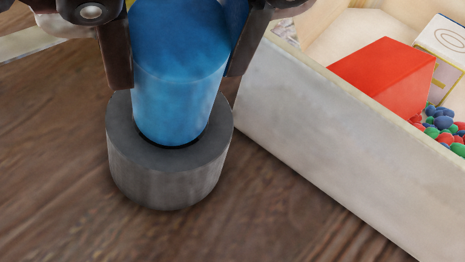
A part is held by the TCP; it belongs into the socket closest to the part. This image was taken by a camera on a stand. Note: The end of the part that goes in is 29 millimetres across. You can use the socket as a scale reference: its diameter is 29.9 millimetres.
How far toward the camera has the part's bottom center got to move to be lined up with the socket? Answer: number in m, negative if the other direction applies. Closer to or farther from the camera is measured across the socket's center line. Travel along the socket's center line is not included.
-0.0003
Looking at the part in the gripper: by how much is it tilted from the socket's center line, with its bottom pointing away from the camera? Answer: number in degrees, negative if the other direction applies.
+16
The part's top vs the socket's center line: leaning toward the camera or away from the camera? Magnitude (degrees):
Toward, 16 deg
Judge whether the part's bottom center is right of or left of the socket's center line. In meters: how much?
Left, 0.0001 m
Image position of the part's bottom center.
x=171, y=110
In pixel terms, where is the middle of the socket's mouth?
x=171, y=116
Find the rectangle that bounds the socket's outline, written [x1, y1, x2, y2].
[132, 86, 208, 149]
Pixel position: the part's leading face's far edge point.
x=175, y=75
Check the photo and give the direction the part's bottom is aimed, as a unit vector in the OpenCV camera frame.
[-0.16, 0.31, 0.94]
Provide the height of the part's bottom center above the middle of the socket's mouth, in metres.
0.0047 m
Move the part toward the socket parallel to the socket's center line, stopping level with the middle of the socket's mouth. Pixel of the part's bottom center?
x=170, y=117
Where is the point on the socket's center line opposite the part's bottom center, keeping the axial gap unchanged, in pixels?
x=171, y=109
